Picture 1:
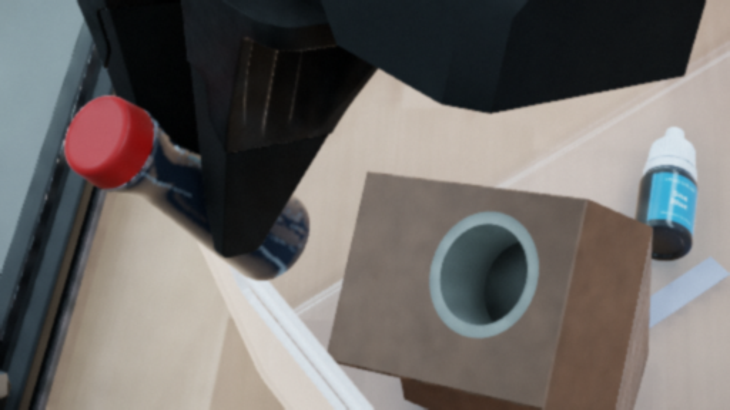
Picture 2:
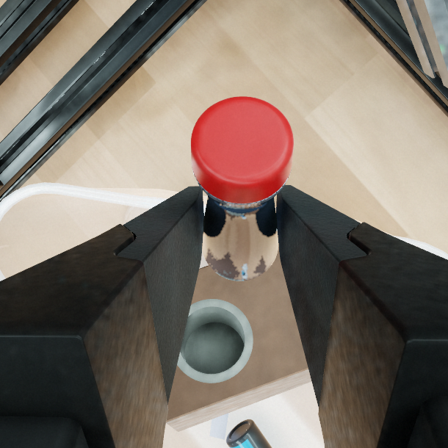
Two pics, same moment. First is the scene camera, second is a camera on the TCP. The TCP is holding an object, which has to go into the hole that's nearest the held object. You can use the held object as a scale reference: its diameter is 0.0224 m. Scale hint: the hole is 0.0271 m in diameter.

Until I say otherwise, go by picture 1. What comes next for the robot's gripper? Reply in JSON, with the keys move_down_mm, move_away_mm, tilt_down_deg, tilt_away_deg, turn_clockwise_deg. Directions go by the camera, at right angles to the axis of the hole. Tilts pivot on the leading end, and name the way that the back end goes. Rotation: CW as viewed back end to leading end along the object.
{"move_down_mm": -6.8, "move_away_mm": -14.8, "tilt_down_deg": 9, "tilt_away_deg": 1, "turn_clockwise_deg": 0}
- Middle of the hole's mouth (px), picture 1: (482, 274)
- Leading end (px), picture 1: (271, 236)
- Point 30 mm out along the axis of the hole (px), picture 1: (418, 253)
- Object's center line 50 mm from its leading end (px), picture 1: (135, 157)
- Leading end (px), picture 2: (239, 244)
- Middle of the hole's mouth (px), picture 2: (211, 339)
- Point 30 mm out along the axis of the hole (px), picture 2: (205, 316)
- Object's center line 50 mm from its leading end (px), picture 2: (241, 169)
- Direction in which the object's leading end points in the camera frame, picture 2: [0.06, 0.39, 0.92]
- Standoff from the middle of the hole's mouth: 0.067 m
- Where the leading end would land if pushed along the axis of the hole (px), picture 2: (242, 314)
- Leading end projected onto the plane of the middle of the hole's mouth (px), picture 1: (431, 285)
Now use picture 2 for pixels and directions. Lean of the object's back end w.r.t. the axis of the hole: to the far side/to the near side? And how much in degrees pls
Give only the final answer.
Near side, 9°
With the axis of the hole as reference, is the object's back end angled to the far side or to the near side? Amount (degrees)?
Near side, 9°
